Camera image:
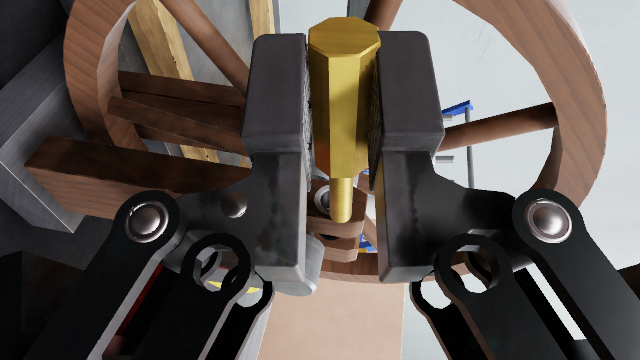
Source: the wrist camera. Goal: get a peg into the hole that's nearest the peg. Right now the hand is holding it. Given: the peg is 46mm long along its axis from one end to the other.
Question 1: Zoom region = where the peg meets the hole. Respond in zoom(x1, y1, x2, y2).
zoom(260, 150, 410, 300)
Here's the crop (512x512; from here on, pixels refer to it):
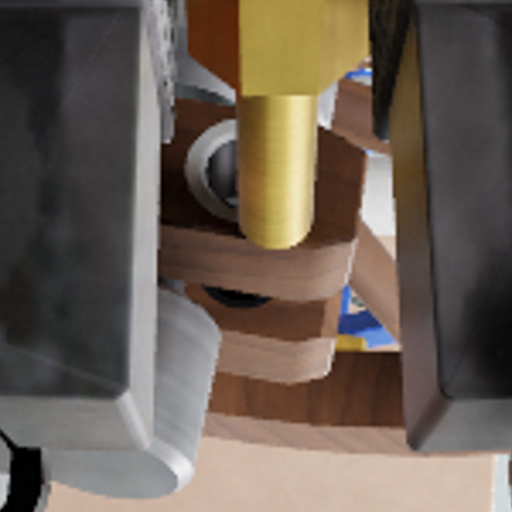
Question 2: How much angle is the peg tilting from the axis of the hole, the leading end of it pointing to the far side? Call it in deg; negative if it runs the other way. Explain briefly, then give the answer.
Leading end at [275, 224]
20 mm back along its center line: [278, 30]
If it were straight, that would be at [286, 36]
The difference has a component of 5.7 px to the far side
At about 13.6 px/mm, that's 5.7 / 13.6 = 0.4 mm
Its back end leans asin(0.4 / 20) = 1° that way, so its leading end points to the near side
Answer: -1
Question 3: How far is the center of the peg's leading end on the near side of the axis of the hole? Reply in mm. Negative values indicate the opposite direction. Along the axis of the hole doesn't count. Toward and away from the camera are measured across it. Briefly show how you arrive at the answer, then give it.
Leading end at [275, 224], hole at [249, 170]
Gap along the axis ≈ 0.4 mm
Pushed straight in, it lands at [274, 228]
Its miss has a component of 56.3 px to the near side
Scale that way ≈ 12.07 px/mm
Offset = 56.3 / 12.07 = 4.7 mm
Answer: 4.7
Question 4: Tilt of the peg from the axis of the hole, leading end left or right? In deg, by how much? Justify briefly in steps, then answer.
Leading end at [275, 224]
20 mm back along its center line: [278, 30]
If it were straight, that would be at [286, 36]
The difference has a component of 7.9 px left
At about 17.82 px/mm, that's 7.9 / 17.82 = 0.4 mm
Its back end leans asin(0.4 / 20) = 1° that way, so its leading end points right
Answer: Right, 1°
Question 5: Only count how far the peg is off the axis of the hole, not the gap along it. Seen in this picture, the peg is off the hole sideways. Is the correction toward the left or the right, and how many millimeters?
Toward the left, 1.9 mm
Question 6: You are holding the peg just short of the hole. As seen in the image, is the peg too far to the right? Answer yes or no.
Yes
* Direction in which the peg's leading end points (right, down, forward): [0.03, 0.62, 0.78]
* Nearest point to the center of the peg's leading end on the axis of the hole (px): [249, 167]
